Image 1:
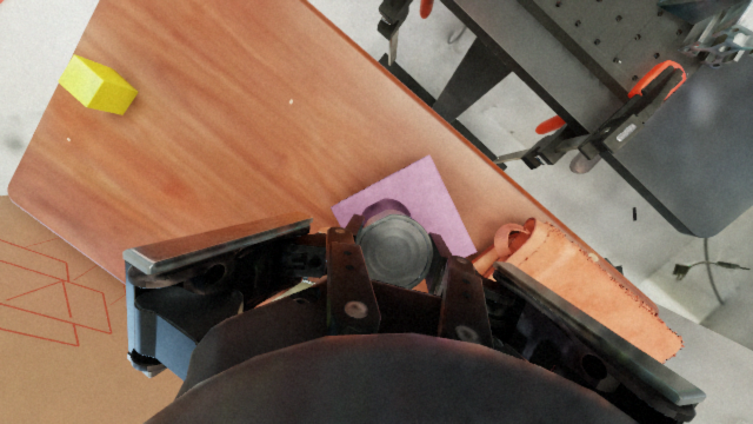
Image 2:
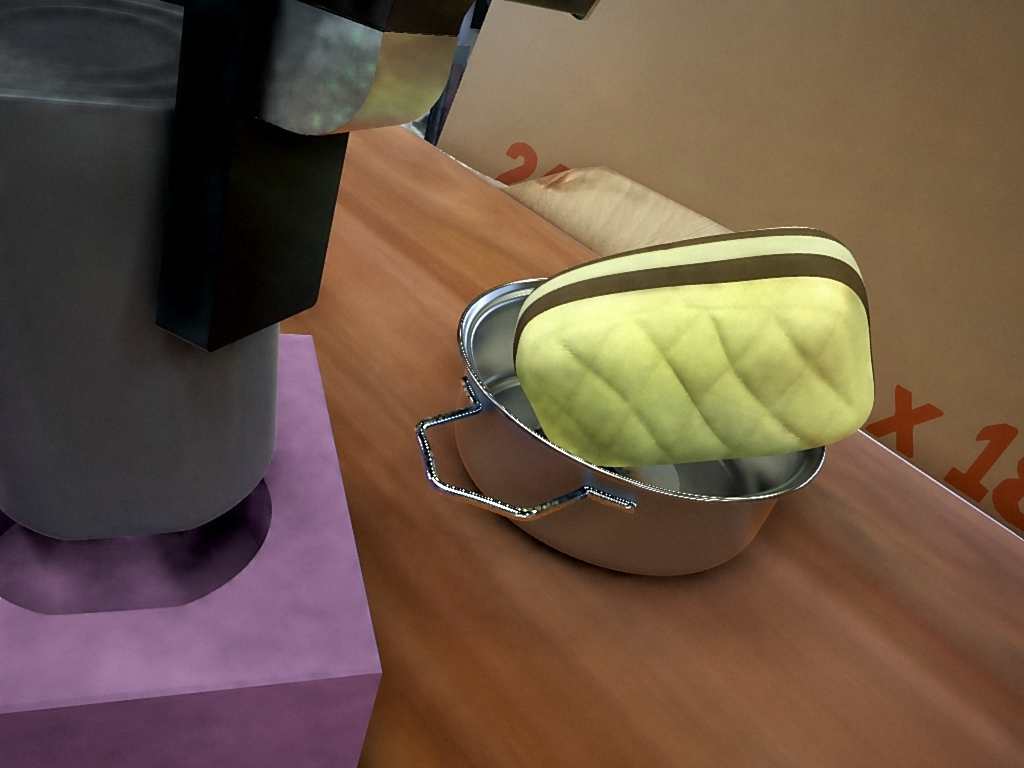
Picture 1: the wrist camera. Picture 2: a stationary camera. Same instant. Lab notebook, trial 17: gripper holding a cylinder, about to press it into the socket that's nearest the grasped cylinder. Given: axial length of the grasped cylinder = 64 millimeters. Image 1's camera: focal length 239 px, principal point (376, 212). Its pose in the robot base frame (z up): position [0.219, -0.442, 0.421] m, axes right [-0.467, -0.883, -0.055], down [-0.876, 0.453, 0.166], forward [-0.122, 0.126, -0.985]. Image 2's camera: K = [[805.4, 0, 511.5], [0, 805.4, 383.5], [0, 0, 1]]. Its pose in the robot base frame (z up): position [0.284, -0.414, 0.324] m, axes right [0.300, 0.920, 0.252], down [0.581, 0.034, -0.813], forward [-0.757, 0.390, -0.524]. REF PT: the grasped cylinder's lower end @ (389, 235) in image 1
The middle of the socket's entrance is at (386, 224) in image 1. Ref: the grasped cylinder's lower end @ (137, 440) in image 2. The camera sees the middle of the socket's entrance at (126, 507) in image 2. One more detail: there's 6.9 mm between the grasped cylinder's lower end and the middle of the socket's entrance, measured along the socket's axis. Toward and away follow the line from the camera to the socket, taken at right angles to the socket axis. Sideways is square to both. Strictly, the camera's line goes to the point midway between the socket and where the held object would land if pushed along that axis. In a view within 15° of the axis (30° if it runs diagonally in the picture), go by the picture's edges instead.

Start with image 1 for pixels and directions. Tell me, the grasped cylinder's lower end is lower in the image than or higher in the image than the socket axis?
Lower
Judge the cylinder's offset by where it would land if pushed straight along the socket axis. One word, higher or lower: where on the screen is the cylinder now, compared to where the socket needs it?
lower
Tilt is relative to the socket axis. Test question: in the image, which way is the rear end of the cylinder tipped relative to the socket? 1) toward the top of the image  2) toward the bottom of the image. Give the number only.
1
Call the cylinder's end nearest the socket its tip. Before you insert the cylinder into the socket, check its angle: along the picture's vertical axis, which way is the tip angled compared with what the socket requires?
Down
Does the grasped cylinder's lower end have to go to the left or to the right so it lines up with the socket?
Left
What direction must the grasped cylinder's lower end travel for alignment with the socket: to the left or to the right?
Left
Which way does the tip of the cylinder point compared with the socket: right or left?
Left
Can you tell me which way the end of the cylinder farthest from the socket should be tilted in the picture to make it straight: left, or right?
Left
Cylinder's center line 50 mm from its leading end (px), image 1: (392, 248)
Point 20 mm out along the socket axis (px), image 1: (385, 230)
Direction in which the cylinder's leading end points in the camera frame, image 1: [0.02, -0.06, 1.00]
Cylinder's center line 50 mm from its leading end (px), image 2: (100, 144)
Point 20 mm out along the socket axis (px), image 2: (126, 405)
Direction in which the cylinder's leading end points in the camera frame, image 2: [-0.20, 0.76, 0.62]
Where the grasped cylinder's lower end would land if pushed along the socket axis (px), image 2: (136, 473)
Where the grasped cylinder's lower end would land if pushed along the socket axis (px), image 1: (389, 233)
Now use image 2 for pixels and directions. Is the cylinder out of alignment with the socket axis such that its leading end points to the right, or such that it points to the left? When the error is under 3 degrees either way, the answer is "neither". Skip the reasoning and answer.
Right
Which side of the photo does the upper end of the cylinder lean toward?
The left.
